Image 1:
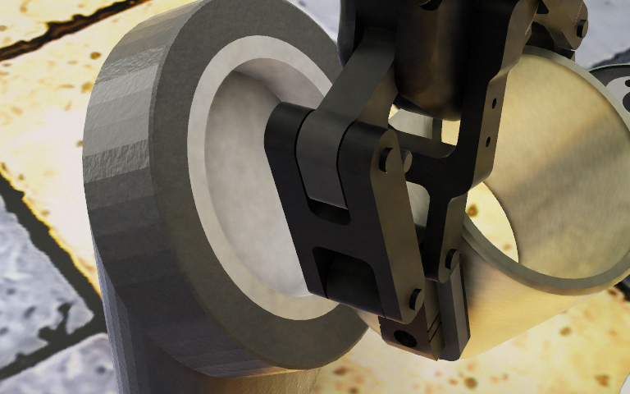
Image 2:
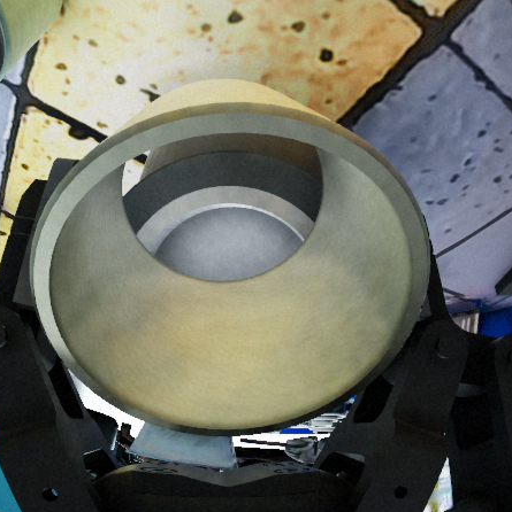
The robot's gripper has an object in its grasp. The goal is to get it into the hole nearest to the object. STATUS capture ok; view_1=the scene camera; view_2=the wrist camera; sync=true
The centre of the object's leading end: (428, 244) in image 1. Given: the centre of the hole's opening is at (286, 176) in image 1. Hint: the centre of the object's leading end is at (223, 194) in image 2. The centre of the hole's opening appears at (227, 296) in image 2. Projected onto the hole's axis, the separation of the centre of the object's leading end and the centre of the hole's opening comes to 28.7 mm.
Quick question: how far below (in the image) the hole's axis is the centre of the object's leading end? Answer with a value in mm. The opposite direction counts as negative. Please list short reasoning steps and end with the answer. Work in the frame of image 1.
Leading end at (428, 244), hole at (286, 176)
Gap along the axis ≈ 28.7 mm
Pushed straight in, it lands at (348, 259)
Its miss has a component of 94.2 px toward the bottom of the picture
Scale that way ≈ 3.4 px/mm
Offset = 94.2 / 3.4 = 27.7 mm
So: 27.7
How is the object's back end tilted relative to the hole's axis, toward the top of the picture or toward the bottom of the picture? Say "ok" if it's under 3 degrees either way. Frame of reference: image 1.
Up
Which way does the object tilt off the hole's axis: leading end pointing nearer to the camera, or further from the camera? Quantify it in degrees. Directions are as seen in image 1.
23 degrees further
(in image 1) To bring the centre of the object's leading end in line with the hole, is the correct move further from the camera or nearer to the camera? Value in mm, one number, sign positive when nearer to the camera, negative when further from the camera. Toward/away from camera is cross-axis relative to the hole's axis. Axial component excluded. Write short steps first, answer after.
Leading end at (428, 244), hole at (286, 176)
Gap along the axis ≈ 28.7 mm
Pushed straight in, it lands at (348, 259)
Its miss has a component of 43.2 px further from the camera
Scale that way ≈ 2.01 px/mm
Offset = 43.2 / 2.01 = 21.5 mm
So: 21.5
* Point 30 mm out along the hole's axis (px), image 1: (370, 156)
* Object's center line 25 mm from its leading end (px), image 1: (473, 213)
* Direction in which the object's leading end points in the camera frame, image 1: [-0.42, 0.37, 0.83]
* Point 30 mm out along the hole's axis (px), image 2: (218, 310)
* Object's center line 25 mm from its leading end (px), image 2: (226, 228)
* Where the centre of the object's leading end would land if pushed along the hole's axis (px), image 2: (231, 203)
